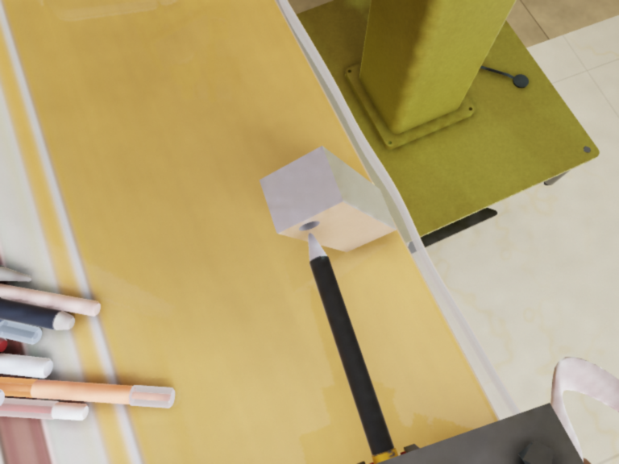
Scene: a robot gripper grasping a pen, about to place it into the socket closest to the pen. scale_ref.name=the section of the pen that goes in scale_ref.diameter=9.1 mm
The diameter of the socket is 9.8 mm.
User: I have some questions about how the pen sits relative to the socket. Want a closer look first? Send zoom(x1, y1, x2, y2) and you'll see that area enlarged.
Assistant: zoom(270, 210, 370, 310)
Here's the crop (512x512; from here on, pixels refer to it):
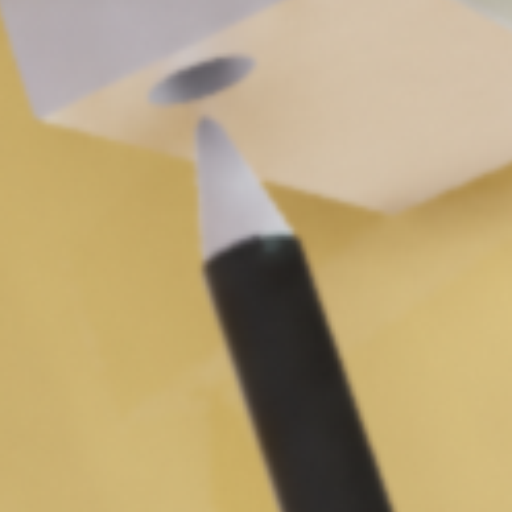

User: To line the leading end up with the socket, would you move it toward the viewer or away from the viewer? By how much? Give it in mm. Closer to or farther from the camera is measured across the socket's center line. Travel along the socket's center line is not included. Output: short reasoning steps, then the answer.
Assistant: Leading end at (203, 117), socket at (201, 80)
Gap along the axis ≈ 0.7 mm
Pushed straight in, it lands at (201, 110)
Its miss has a component of 27.6 px away from the viewer
Scale that way ≈ 3.33 px/mm
Offset = 27.6 / 3.33 = 8.3 mm
=> 8.3 mm toward

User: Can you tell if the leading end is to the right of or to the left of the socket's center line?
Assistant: left

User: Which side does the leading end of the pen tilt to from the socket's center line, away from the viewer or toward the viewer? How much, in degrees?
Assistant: 4 degrees away
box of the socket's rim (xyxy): [146, 55, 255, 105]
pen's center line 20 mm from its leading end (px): (273, 323)
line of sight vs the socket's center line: 73 degrees
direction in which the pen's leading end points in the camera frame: [-0.30, -0.89, 0.35]
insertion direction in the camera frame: [-0.32, -0.90, 0.29]
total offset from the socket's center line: 8.3 mm
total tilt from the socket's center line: 4 degrees
